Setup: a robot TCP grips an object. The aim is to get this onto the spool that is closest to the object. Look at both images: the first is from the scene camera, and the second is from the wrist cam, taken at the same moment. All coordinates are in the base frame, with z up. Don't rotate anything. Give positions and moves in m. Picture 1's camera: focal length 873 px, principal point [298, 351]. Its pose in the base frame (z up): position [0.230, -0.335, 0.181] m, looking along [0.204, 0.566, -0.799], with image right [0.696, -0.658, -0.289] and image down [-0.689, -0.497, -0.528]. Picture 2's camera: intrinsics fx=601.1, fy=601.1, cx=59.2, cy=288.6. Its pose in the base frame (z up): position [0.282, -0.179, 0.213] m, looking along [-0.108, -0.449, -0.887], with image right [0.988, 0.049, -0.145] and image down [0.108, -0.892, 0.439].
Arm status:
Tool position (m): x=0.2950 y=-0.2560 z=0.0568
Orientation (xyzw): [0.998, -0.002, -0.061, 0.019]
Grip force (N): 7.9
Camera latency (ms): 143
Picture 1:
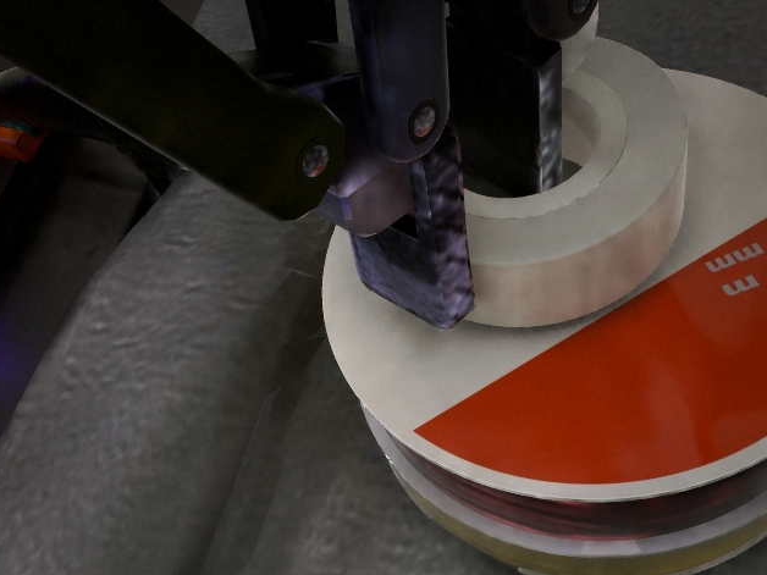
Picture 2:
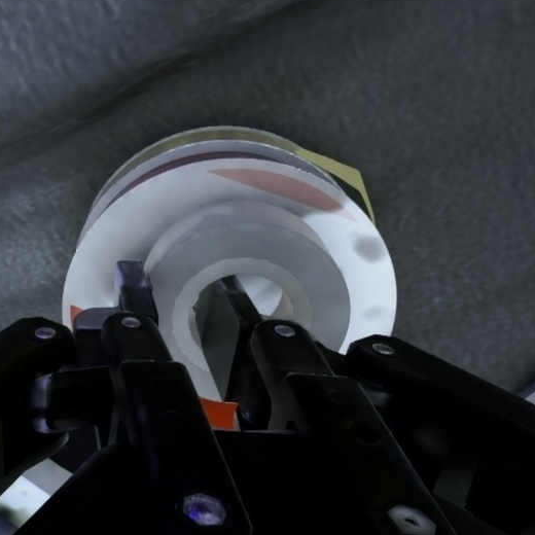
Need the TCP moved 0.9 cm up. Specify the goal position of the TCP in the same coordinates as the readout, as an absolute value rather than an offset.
x=0.2950 y=-0.2560 z=0.0658
